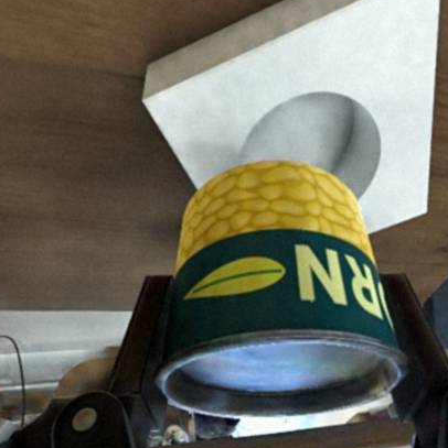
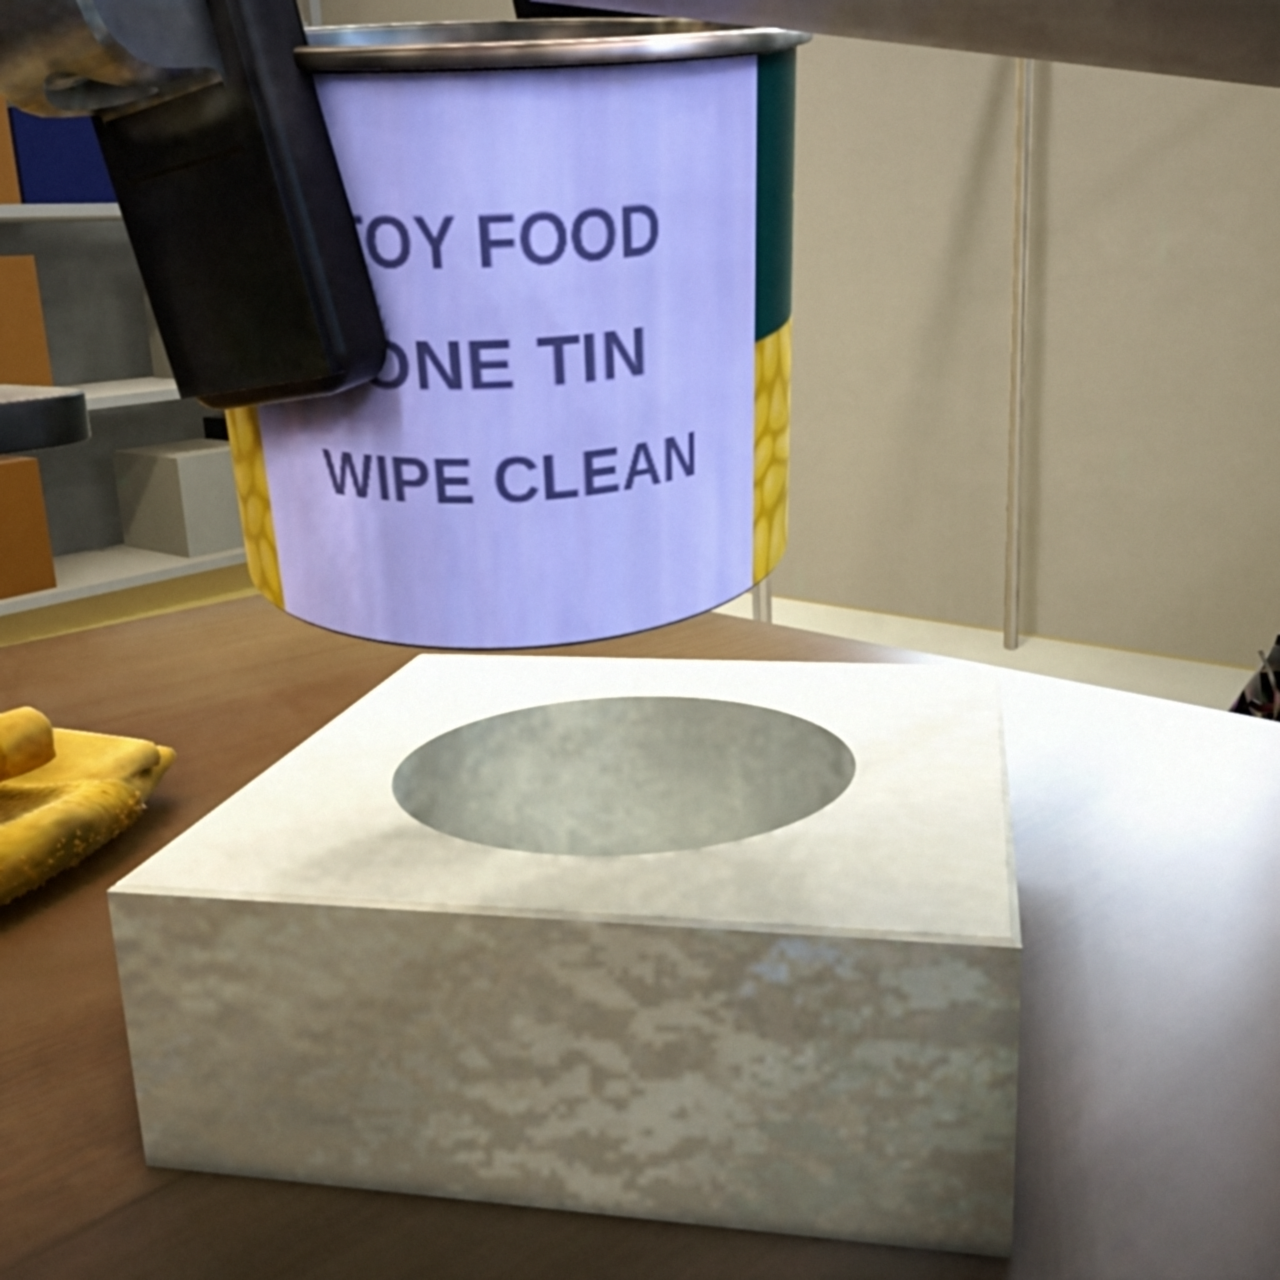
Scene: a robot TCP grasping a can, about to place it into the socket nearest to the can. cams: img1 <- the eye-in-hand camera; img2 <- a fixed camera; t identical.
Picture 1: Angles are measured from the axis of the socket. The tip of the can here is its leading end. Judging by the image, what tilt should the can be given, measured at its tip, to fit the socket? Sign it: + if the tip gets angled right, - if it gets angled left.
-10°
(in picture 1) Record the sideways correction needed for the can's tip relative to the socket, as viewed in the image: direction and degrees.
Left, 10°
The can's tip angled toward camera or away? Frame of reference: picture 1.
toward
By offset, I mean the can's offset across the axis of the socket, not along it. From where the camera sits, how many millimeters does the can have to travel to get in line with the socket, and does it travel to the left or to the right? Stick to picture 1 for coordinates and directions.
22.3 mm, to the right
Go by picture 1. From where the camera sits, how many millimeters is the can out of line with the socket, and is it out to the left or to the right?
22.3 mm, to the left
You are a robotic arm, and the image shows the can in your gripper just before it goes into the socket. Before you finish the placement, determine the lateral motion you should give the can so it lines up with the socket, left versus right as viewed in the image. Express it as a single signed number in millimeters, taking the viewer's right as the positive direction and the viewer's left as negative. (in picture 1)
+22.3 mm
